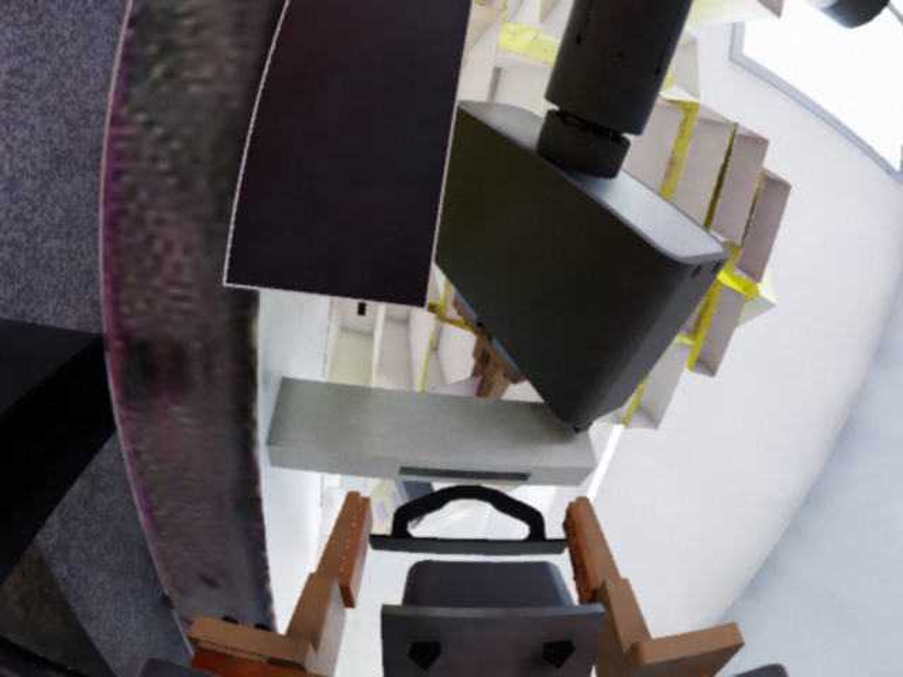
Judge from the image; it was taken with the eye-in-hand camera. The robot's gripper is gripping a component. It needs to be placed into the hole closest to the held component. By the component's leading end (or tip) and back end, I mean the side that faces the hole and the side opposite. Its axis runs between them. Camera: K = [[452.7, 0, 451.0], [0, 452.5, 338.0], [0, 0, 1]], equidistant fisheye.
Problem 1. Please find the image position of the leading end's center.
[469, 486]
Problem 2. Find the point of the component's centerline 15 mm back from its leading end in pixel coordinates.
[468, 522]
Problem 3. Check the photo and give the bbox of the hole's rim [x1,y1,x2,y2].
[398, 466, 532, 480]
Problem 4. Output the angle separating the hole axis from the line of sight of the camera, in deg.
62°
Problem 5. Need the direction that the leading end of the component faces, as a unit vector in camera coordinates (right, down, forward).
[0.03, -0.60, 0.80]
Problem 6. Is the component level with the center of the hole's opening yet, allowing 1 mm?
No
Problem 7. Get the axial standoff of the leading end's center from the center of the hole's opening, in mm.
17.3 mm
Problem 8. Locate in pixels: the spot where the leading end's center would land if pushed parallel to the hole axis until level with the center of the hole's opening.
[465, 444]
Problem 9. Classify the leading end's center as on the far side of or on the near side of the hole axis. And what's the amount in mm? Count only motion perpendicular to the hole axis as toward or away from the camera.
Near side, 23.8 mm
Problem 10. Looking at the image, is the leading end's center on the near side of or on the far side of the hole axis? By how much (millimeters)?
Near side, 23.8 mm
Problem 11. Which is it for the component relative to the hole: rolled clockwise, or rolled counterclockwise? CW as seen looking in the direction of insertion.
Counterclockwise
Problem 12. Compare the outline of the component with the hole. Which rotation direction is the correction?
Clockwise
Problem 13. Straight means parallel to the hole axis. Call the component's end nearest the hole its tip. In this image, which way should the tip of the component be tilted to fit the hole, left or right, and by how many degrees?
Left, 4 degrees
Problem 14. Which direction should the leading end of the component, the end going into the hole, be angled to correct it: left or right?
left
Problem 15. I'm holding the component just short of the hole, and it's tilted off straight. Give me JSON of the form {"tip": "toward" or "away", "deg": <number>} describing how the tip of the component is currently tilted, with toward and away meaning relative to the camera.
{"tip": "away", "deg": 8}
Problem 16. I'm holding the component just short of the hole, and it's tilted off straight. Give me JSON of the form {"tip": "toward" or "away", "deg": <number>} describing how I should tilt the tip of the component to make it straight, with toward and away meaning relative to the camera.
{"tip": "toward", "deg": 8}
